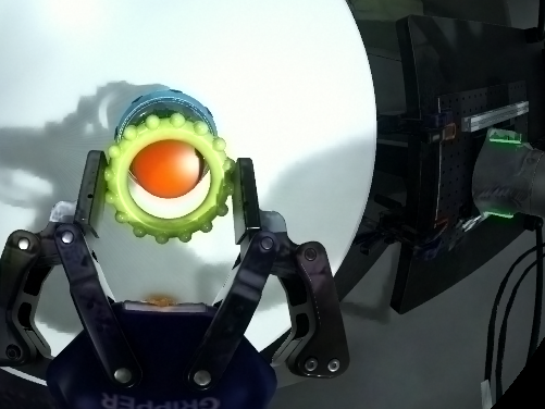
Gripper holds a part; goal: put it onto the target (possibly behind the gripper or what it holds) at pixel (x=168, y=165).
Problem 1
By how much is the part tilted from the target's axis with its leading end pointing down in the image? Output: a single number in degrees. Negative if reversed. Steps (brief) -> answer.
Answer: Leading end at (168, 177)
10 mm back along its center line: (169, 182)
If it were straight, that would be at (169, 181)
The difference has a component of 0.7 px down in the image
At about 1.96 px/mm, that's 0.7 / 1.96 = 0.4 mm
Its tail end leans asin(0.4 / 10) = 2° that way, so its leading end points up in the image
Answer: -2
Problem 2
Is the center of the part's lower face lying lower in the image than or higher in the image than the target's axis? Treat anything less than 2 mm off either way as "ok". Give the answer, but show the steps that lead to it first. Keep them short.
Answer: Leading end at (168, 177), target at (168, 165)
Gap along the axis ≈ 8.4 mm
Pushed straight on, it lands at (168, 173)
Its miss has a component of 8.6 px down in the image
Scale that way ≈ 1.78 px/mm
Offset = 8.6 / 1.78 = 4.8 mm
Answer: Lower
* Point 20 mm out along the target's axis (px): (169, 172)
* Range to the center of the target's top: 16.8 cm
